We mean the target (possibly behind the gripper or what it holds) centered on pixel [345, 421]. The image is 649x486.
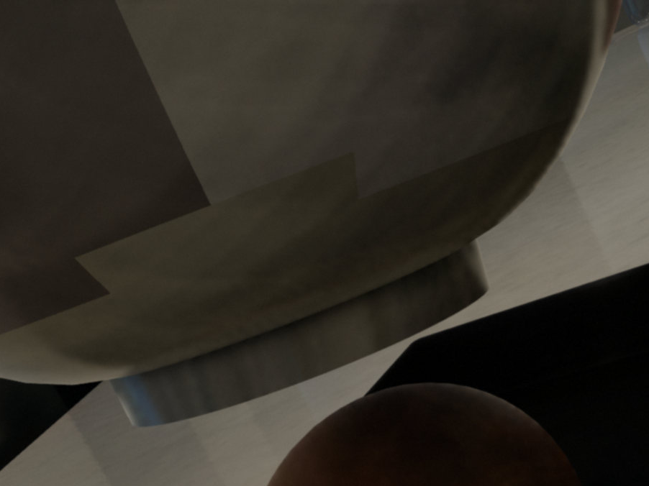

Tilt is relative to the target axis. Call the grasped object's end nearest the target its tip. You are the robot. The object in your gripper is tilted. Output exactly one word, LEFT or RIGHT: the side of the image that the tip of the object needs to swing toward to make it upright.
RIGHT

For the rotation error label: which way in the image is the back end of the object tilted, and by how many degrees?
Right, 7°

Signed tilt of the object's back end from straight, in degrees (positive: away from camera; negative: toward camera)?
+5°
